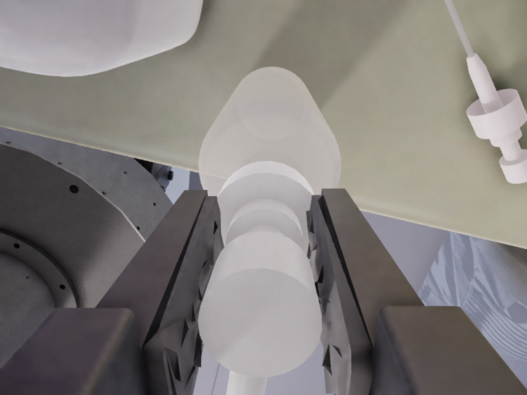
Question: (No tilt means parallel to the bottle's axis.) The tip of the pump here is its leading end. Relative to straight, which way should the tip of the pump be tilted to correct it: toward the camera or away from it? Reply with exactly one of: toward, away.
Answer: toward
